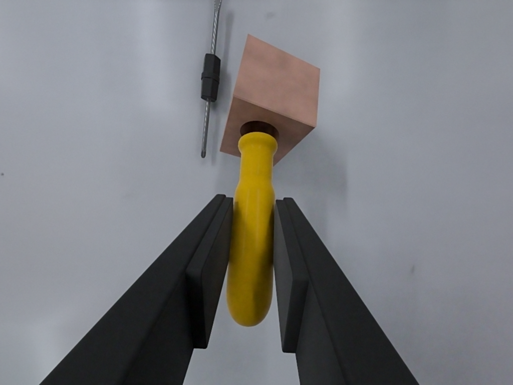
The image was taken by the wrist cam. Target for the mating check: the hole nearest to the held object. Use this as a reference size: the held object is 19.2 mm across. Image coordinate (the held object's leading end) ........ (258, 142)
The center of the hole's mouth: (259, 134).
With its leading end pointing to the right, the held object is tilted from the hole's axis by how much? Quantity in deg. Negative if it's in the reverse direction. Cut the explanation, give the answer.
-6

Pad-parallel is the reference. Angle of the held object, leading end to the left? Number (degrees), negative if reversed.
0

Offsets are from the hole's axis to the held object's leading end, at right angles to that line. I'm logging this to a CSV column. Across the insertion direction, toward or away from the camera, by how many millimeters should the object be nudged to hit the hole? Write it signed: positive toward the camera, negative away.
-2

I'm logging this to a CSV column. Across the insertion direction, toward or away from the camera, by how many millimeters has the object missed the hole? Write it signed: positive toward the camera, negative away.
2

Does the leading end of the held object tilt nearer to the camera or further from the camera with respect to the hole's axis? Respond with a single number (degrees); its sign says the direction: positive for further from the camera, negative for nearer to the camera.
1

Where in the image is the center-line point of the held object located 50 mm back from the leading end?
(251, 248)

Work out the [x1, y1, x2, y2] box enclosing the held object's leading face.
[238, 130, 277, 152]

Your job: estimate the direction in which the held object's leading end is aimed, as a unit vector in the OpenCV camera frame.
[0.05, -0.95, 0.30]

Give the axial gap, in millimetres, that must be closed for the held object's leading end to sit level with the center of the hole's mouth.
6 mm

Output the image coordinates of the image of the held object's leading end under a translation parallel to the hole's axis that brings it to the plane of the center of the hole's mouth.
(259, 132)

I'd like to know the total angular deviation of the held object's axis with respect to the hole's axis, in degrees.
6°
